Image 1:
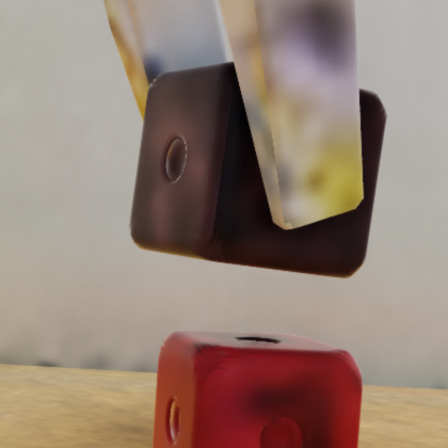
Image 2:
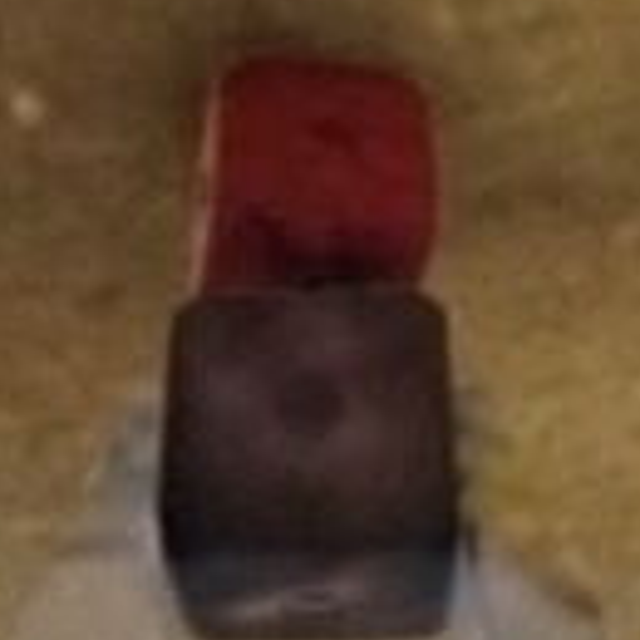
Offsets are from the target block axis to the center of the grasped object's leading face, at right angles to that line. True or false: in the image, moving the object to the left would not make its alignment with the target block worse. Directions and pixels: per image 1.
False
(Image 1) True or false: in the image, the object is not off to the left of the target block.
False
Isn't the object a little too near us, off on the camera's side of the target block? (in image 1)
Yes
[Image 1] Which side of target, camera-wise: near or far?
Near.
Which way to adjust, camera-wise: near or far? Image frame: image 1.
Far.
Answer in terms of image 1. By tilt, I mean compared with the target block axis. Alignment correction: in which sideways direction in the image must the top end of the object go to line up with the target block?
Left
